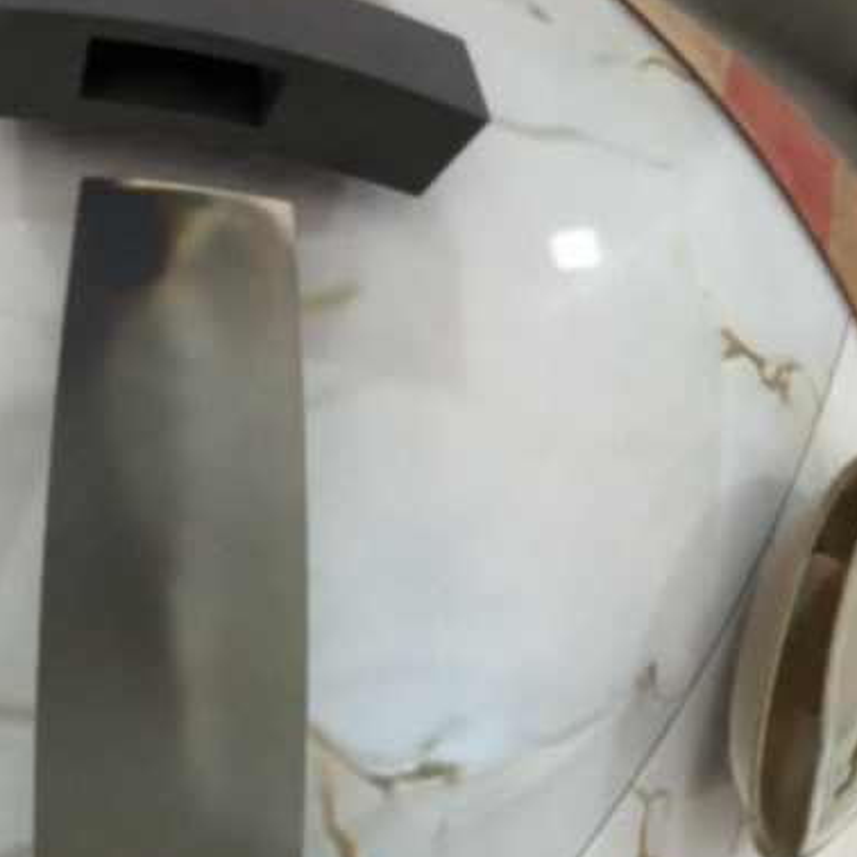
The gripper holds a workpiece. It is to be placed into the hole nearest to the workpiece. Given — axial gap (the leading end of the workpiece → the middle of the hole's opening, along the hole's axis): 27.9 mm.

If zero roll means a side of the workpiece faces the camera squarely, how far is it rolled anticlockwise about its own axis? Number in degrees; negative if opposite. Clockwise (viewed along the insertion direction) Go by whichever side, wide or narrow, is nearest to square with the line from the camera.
-8

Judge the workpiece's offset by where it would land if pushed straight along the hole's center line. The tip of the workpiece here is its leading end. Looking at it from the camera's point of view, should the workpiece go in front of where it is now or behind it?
front

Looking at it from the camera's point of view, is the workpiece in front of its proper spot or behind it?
behind

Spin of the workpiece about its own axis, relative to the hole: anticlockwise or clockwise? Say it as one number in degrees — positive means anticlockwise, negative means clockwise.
4

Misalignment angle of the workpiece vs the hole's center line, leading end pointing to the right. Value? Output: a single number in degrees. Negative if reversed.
0

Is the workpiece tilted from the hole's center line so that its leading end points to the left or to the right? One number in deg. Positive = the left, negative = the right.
0

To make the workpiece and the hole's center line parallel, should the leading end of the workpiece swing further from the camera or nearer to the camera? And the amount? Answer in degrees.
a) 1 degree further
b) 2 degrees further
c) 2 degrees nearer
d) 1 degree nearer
c

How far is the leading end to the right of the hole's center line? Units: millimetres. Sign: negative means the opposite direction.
0.8

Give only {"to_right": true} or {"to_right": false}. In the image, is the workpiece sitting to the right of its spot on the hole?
{"to_right": true}
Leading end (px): (181, 213)
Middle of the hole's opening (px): (181, 81)
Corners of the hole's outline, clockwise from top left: (88, 36), (290, 73), (262, 128), (77, 98)
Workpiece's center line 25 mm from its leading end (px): (177, 329)
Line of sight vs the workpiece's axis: 47 degrees
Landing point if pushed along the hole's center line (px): (185, 111)
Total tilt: 2 degrees
